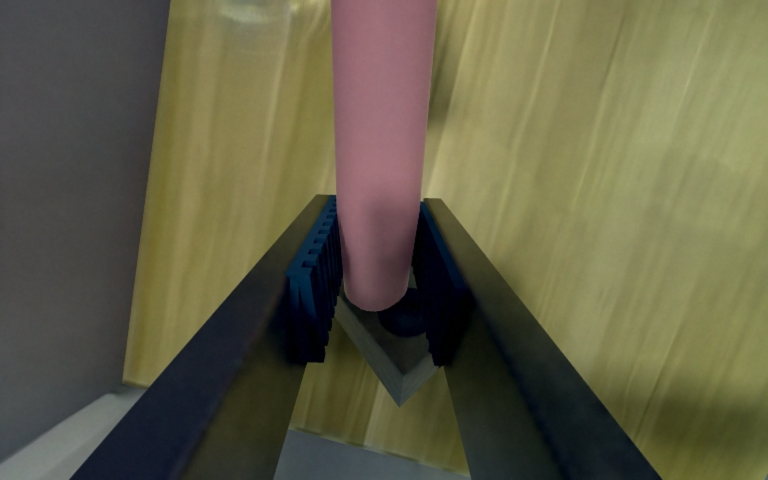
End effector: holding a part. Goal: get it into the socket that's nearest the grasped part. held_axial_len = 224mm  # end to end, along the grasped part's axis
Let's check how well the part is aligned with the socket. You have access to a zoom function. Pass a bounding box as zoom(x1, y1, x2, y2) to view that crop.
zoom(150, 0, 570, 420)
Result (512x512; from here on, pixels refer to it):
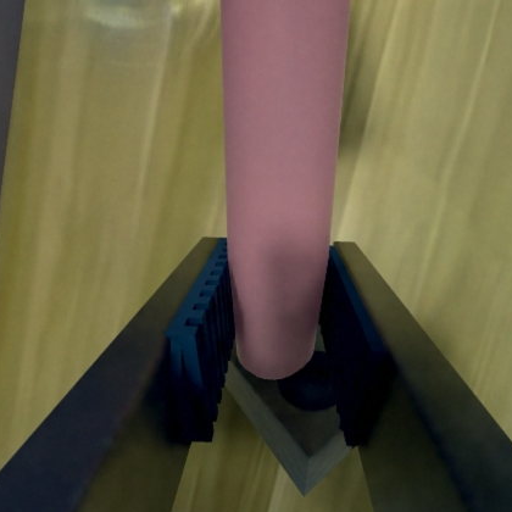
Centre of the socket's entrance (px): (313, 377)
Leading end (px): (275, 355)
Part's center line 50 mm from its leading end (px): (278, 188)
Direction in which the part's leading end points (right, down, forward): [-0.03, 0.81, 0.58]
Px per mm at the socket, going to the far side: 2.4
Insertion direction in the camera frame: [-0.01, 0.81, 0.58]
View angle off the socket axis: 38°
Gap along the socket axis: 13 mm
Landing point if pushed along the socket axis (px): (276, 380)
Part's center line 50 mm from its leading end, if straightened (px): (274, 187)
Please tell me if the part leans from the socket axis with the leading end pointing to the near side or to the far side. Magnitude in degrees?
0°
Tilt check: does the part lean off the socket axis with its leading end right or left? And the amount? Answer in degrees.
Left, 1°
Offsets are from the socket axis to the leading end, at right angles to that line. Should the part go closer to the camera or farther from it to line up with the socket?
Farther
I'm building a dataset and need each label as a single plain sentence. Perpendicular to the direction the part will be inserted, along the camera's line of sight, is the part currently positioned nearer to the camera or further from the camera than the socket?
It is positioned nearer to the camera.
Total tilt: 1°
